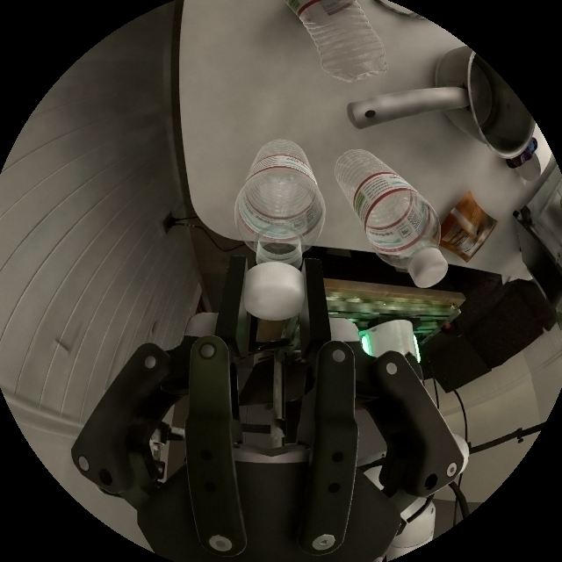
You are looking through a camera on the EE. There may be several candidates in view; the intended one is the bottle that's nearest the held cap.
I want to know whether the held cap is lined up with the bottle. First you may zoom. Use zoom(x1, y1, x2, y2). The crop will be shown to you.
zoom(170, 210, 310, 350)
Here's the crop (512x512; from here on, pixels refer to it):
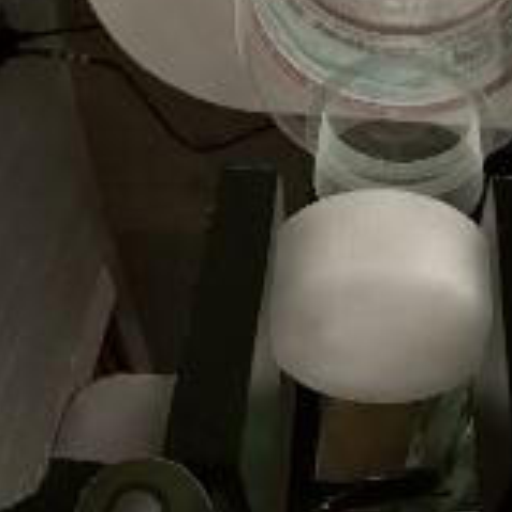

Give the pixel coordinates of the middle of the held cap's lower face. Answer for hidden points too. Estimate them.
(381, 271)

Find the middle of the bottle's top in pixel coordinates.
(399, 134)

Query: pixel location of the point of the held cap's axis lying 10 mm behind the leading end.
(379, 337)

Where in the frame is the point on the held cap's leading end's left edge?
(268, 268)

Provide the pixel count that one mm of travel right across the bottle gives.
6.6

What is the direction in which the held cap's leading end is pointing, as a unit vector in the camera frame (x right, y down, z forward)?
[0.00, -0.75, 0.67]

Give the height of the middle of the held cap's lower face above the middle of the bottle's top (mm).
29

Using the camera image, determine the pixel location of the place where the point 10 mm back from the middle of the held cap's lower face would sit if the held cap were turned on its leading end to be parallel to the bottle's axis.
(378, 338)

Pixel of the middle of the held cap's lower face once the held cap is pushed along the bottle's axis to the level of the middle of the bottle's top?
(387, 124)

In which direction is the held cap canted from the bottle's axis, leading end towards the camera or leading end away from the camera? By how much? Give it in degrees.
0 degrees

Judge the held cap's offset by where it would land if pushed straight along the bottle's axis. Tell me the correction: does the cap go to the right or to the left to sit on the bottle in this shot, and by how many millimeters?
To the right, 2 millimeters

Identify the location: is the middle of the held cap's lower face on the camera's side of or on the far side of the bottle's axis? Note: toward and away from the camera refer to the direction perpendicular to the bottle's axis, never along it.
Camera's side

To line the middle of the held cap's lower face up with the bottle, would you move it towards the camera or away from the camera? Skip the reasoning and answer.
Away
